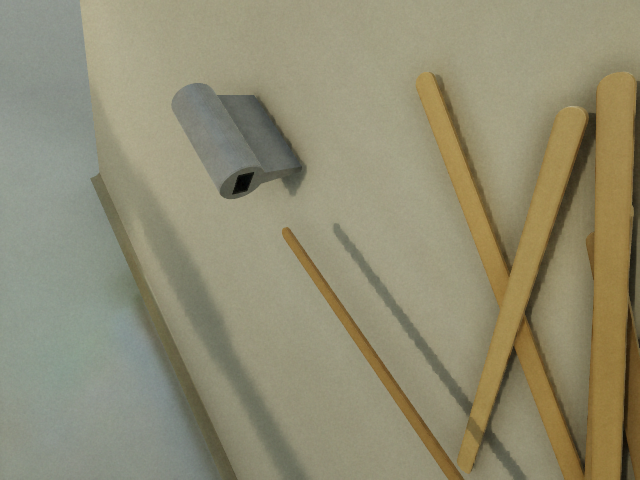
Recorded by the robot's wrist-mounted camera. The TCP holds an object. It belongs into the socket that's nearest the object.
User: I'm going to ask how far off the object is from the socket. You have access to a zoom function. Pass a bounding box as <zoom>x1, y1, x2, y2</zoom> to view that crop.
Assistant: <zoom>190, 140, 390, 340</zoom>
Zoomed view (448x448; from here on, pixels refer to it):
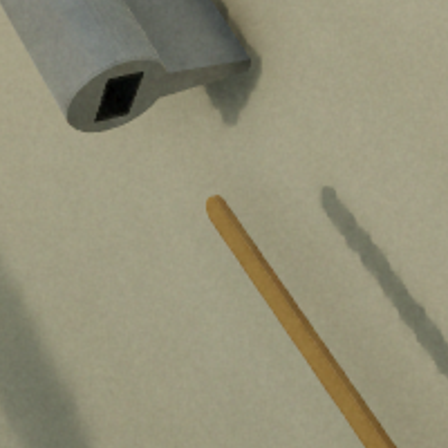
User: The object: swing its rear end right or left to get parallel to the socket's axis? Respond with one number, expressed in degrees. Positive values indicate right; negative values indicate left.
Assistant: -3
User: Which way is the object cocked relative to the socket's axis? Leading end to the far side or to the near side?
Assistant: far side
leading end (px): x=209, y=199
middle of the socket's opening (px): x=118, y=97
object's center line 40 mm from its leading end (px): x=372, y=435
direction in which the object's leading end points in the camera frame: [-0.55, -0.77, 0.32]
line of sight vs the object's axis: 67°
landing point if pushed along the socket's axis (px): x=138, y=82
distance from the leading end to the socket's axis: 3.8 mm
